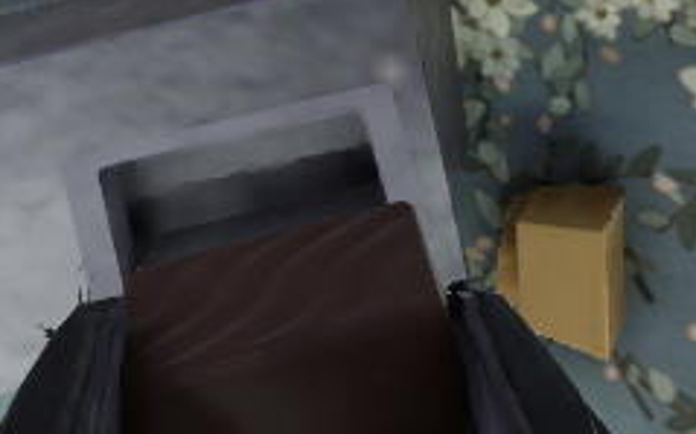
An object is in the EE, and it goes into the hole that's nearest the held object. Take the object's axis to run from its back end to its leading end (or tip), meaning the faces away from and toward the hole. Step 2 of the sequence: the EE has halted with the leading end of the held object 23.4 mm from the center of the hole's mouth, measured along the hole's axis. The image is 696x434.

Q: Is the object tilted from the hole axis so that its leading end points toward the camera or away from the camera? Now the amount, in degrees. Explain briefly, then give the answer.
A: If it were straight, the object would be seen about 36° from end-on
It's seen about 32° from end-on
Its back end leans 36 - 32 = 4° toward the camera, so its leading end points away from the camera
=> Away, 4°

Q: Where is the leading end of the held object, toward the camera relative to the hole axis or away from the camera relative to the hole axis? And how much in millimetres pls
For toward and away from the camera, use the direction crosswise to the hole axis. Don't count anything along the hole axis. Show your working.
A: Leading end at x=285, y=287, hole at x=244, y=200
Gap along the axis ≈ 23.4 mm
Pushed straight in, it lands at x=272, y=177
Its miss has a component of 20.3 px toward the camera
Scale that way ≈ 6.76 px/mm
Offset = 20.3 / 6.76 = 3.0 mm
=> Toward, 3.0 mm

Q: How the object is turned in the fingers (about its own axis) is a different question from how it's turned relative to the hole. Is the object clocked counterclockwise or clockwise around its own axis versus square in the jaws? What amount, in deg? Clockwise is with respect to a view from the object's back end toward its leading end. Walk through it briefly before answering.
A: Across its leading end, its midline runs from x=141, y=324 to x=432, y=250
Square in the fingers, that would run from x=135, y=289 to x=437, y=285
So it's rolled about 14° counterclockwise
=> Counterclockwise, 14°

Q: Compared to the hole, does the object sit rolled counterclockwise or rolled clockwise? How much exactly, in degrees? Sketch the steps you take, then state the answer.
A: Across its leading end, its midline runs from x=141, y=324 to x=432, y=250
Matched to the hole, that would run from x=139, y=318 to x=434, y=256
So it's rolled about 3° counterclockwise
=> Counterclockwise, 3°

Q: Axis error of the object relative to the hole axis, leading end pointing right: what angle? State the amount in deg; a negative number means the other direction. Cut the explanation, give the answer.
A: +3

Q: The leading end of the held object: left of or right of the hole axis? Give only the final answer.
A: Right
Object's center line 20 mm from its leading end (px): x=289, y=416
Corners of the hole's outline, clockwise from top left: x=89, y=169, x=367, y=103, x=396, y=230, x=126, y=295
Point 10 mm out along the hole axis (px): x=247, y=244
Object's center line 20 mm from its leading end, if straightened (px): x=302, y=426
